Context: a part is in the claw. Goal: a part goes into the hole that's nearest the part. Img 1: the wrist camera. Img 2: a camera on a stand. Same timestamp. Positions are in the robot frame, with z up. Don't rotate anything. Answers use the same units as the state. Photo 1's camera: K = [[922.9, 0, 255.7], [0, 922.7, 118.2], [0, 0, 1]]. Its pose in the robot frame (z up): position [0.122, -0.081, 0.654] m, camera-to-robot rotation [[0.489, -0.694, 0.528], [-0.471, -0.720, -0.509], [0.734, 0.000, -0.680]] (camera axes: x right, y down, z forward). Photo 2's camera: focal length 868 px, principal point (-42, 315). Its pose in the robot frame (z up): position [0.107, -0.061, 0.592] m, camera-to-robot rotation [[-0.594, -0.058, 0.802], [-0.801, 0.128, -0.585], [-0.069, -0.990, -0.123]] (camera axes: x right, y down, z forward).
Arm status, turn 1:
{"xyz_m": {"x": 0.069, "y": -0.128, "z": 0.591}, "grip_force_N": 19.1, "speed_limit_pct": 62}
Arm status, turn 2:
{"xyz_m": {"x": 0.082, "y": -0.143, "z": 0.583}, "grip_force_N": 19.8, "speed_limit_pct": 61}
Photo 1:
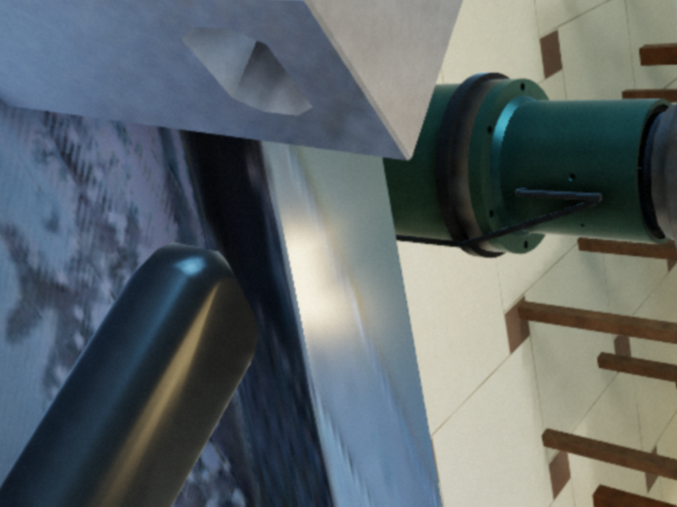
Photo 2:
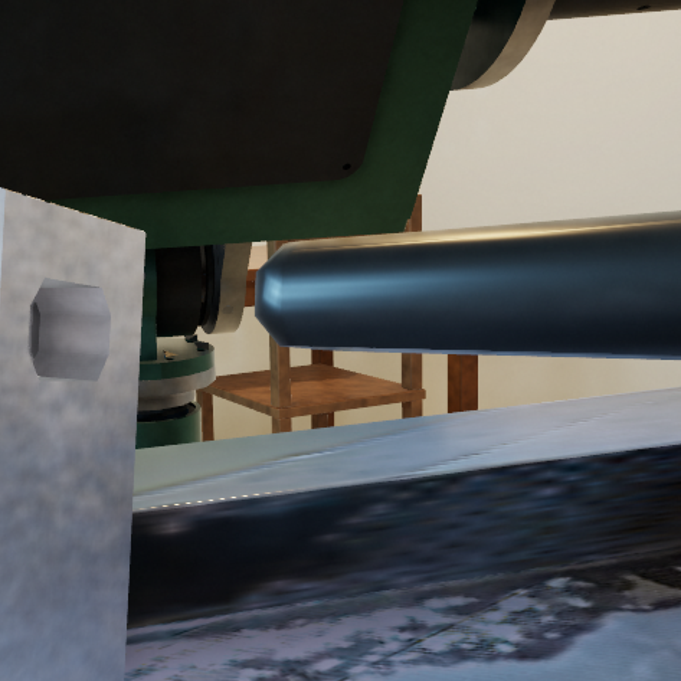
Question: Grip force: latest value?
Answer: 19.8 N
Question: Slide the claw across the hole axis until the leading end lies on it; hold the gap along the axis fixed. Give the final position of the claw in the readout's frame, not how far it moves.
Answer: {"x": 0.081, "y": -0.139, "z": 0.579}
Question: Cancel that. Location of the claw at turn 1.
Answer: {"x": 0.069, "y": -0.128, "z": 0.591}
